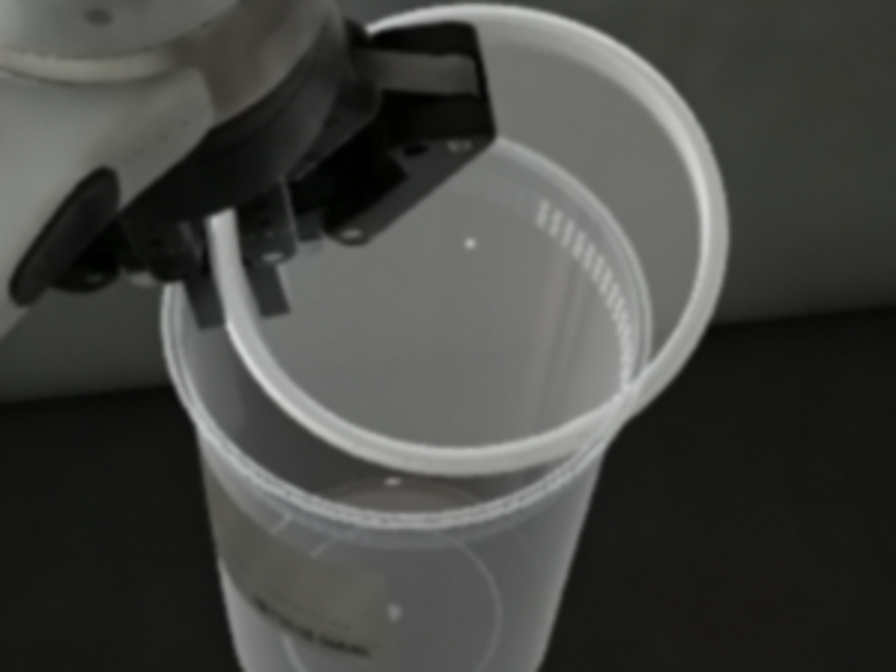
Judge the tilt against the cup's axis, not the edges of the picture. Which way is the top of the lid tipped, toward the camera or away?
toward

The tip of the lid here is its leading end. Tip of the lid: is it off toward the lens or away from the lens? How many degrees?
Away from the lens, 11°

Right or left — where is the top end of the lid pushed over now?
It is pushed over to the left.

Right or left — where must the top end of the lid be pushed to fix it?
It must be pushed to the right.

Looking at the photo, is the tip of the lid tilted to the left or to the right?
To the right.

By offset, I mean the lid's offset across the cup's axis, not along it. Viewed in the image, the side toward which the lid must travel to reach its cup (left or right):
Left

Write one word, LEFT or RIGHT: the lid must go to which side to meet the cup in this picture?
LEFT

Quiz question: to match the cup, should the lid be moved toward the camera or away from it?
Away from it
